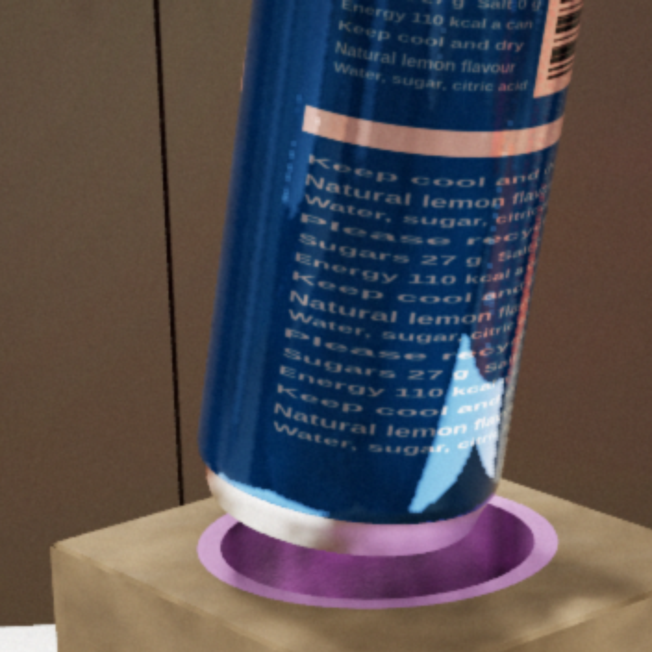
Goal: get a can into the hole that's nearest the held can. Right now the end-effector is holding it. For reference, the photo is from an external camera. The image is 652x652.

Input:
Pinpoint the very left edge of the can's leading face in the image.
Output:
(206, 483)
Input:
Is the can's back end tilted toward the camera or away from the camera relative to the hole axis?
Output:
toward
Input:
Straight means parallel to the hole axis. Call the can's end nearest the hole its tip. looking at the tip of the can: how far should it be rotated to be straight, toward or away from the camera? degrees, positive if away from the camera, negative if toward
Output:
-4.0°
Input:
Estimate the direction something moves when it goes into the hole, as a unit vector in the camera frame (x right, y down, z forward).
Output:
[0.05, 0.95, 0.29]
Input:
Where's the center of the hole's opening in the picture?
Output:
(376, 541)
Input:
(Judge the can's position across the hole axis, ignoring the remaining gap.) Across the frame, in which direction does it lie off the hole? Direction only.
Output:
left
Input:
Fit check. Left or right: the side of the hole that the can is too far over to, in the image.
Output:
Left
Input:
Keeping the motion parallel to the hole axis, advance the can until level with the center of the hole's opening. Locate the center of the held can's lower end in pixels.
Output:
(343, 549)
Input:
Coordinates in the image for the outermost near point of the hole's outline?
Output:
(379, 599)
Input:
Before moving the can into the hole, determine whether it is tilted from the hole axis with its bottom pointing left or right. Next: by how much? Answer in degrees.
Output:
left, 9.5°
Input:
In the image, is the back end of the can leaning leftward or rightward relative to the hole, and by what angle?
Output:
Rightward, 9.5°
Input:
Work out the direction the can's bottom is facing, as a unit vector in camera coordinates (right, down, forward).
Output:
[-0.12, 0.92, 0.36]
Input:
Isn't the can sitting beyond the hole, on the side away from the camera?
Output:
No
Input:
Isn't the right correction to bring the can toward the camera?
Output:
No
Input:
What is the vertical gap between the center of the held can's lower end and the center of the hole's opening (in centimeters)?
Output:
0.9 cm
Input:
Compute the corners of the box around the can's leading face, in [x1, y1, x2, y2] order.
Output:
[206, 446, 476, 560]
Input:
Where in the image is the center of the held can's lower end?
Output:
(341, 500)
